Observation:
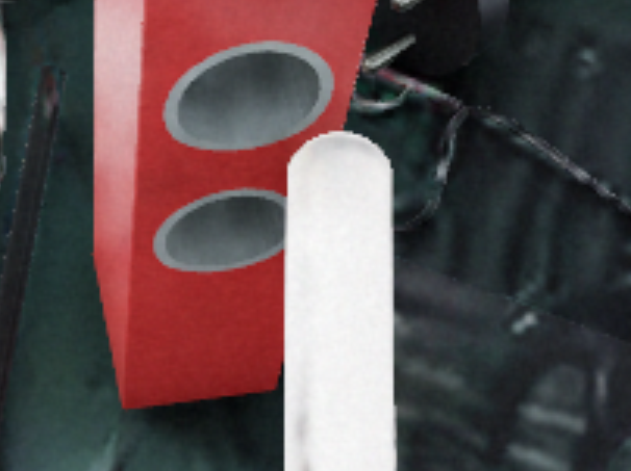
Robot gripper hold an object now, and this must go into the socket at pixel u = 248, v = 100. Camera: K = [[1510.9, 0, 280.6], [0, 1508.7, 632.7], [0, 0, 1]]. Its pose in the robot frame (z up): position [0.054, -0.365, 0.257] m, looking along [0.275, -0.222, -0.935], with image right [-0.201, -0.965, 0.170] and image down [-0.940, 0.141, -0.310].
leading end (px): [338, 157]
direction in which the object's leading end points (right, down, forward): [0.00, -0.94, 0.34]
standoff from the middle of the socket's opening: 3 mm
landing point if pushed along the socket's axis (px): [333, 139]
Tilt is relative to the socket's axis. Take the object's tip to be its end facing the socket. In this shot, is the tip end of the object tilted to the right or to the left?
It's tilted to the right.
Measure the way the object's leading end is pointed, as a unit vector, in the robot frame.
[0.98, -0.21, -0.03]
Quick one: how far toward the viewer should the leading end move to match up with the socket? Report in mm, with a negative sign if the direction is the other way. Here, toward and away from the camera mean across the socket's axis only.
16
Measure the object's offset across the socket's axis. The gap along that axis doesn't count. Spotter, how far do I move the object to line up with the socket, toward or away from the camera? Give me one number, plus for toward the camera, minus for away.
+16 mm
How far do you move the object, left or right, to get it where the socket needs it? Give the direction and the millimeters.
12 mm left
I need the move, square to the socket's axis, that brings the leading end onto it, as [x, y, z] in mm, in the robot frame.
[0.0, 16.2, 11.4]
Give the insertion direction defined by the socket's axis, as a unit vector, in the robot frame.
[1.00, 0.00, 0.00]
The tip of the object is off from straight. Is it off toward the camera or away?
away
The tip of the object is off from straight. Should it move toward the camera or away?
toward
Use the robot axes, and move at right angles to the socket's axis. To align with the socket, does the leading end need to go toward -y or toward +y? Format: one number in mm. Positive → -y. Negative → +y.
-16
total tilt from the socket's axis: 12°
